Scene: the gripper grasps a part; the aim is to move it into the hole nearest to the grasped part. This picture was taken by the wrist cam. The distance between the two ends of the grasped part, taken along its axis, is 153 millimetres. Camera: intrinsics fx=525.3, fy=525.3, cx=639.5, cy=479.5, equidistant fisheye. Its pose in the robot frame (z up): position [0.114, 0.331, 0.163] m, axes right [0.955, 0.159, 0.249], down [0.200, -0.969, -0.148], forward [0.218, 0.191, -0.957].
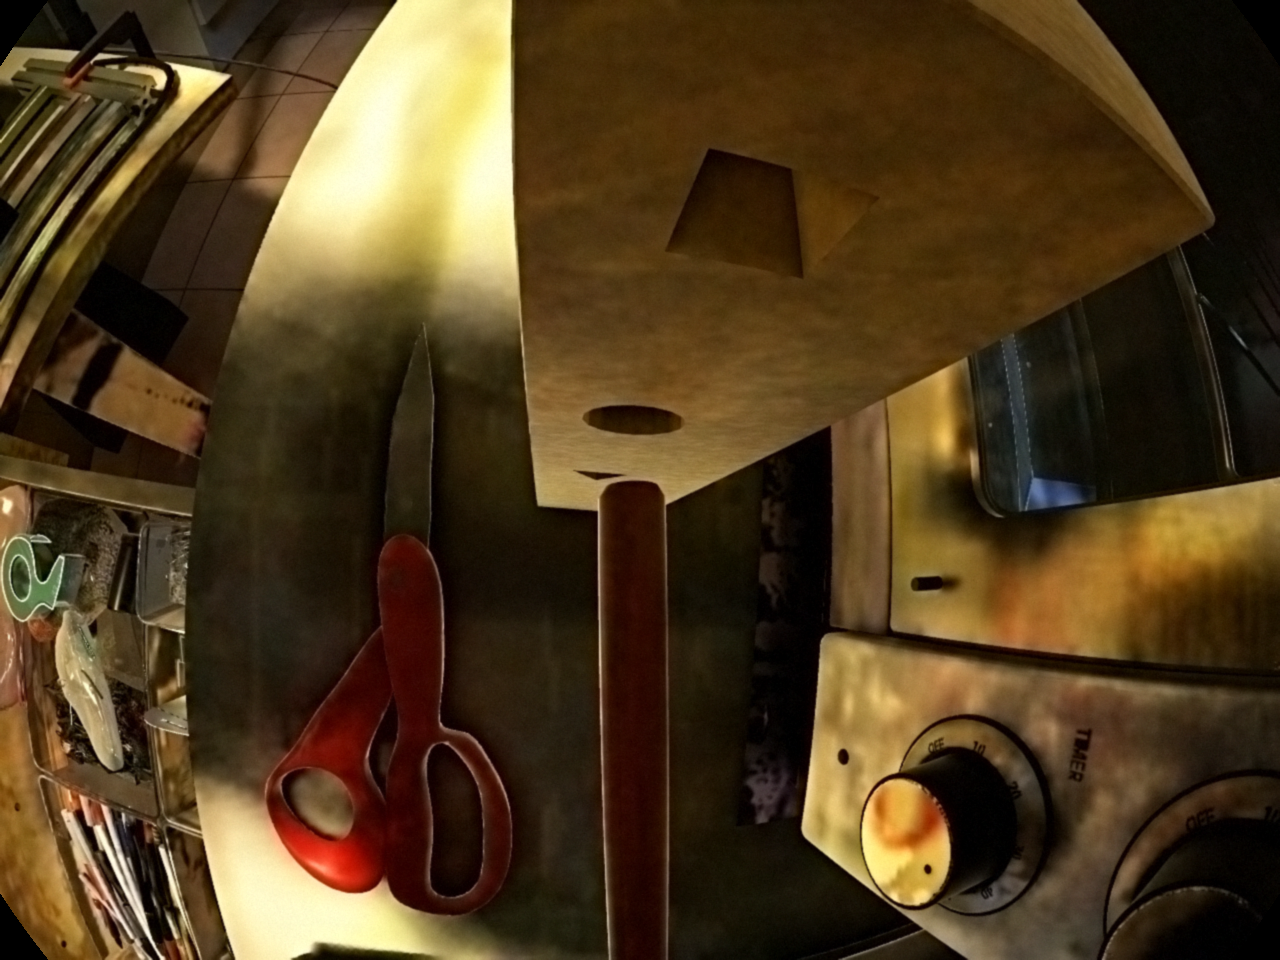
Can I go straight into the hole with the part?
Not yet. Swing the part's rear end 4° left, pivoting on its leading end. Move the part 9.2 mm closer to the camera. Then push it straight in.
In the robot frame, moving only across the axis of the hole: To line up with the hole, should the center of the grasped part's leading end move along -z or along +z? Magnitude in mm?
+z, 8.9 mm
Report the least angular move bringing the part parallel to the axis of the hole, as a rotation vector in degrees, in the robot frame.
[2, 0, -3]
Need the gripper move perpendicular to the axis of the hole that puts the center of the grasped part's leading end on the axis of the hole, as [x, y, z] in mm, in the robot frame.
[-2.3, -0.3, 8.9]
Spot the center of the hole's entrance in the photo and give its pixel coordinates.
(633, 421)
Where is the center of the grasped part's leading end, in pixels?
(632, 485)
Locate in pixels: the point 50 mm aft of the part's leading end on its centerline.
(636, 844)
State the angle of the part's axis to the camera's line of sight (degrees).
80°
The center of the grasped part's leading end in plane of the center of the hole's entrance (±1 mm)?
no
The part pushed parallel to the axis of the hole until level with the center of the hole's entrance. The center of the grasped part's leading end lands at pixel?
(634, 440)
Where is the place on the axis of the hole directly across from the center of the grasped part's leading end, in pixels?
(630, 472)
